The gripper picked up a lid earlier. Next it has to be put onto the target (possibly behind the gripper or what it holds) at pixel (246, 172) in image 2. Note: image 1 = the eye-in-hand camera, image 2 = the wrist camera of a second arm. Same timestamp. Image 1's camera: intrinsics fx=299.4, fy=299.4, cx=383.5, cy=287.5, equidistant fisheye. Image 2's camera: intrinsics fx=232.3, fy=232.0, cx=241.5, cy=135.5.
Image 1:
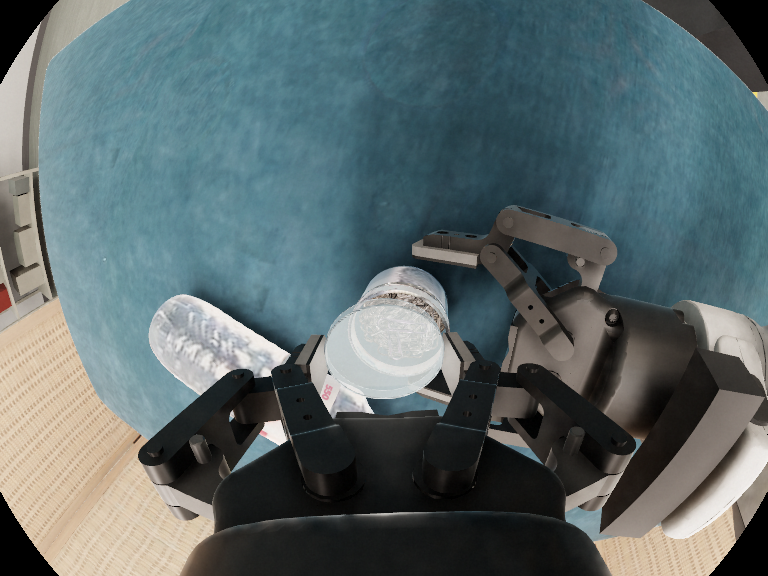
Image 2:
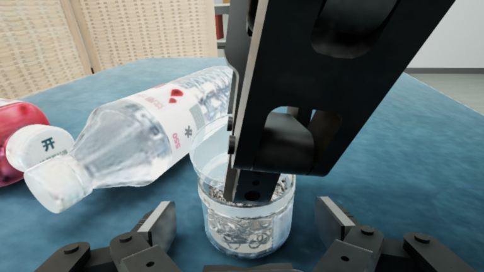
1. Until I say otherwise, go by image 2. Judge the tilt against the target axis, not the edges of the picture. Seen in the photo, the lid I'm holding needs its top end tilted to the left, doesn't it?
No

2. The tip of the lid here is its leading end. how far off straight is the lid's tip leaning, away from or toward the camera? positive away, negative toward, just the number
+10.6°

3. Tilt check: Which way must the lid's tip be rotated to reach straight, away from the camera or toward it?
The tip must be rotated 10.6° toward the camera.

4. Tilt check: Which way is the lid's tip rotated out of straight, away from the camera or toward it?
The tip is rotated 10.6° away from the camera.

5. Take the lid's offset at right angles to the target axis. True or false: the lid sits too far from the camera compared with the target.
True
